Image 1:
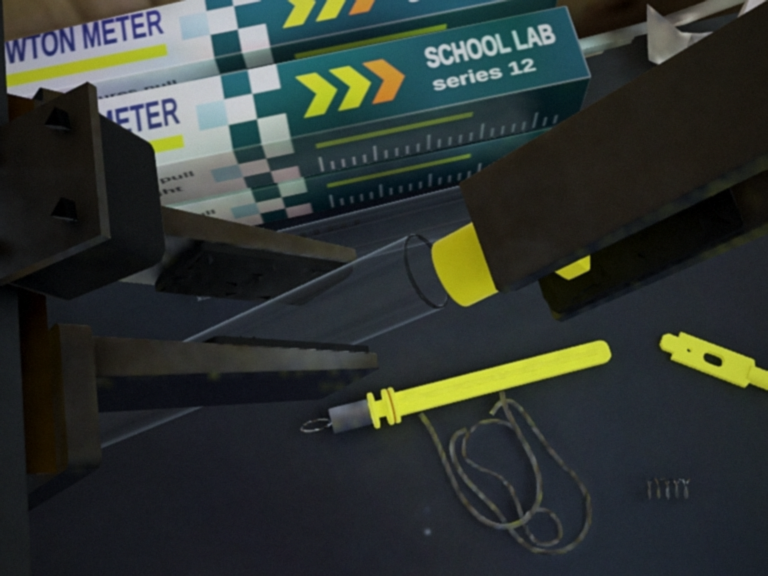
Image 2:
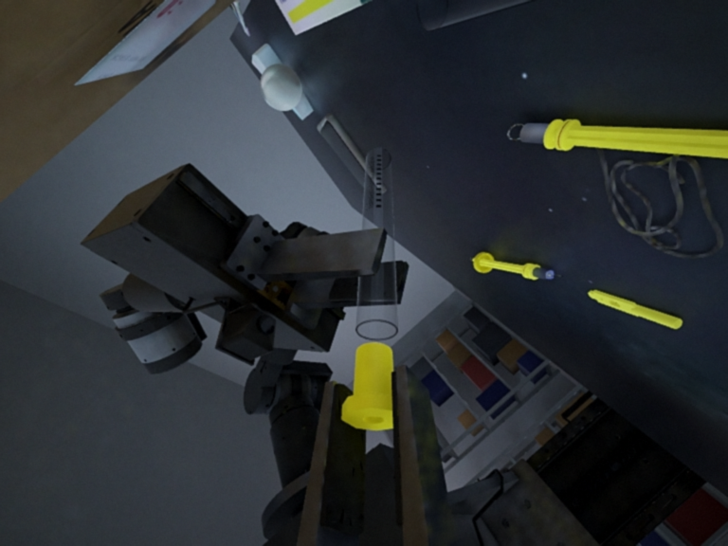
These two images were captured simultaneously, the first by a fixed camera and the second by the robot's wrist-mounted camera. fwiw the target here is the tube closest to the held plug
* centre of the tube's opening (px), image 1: [428, 270]
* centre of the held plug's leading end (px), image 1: [450, 274]
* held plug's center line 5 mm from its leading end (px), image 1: [469, 265]
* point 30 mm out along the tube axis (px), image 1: [543, 220]
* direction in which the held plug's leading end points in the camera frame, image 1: [-0.81, 0.42, 0.41]
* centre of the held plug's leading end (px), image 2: [374, 351]
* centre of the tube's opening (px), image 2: [376, 331]
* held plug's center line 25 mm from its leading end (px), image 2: [373, 410]
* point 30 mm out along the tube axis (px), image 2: [376, 403]
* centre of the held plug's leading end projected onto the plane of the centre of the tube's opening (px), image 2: [374, 337]
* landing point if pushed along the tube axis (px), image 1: [424, 285]

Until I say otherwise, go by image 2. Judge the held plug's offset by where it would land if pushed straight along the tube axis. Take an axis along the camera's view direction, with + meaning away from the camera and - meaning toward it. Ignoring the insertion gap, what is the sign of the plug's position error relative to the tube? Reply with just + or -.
+

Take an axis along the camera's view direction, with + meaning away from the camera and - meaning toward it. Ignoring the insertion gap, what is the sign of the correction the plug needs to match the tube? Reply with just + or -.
-

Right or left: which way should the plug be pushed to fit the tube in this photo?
It should be pushed to the right.

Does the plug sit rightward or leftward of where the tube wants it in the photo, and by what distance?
Leftward, 1.0 mm

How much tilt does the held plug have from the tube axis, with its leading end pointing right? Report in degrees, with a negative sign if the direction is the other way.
0

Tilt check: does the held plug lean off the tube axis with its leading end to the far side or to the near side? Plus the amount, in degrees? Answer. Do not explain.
far side, 6°

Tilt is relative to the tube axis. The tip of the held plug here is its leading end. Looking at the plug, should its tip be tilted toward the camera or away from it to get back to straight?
toward
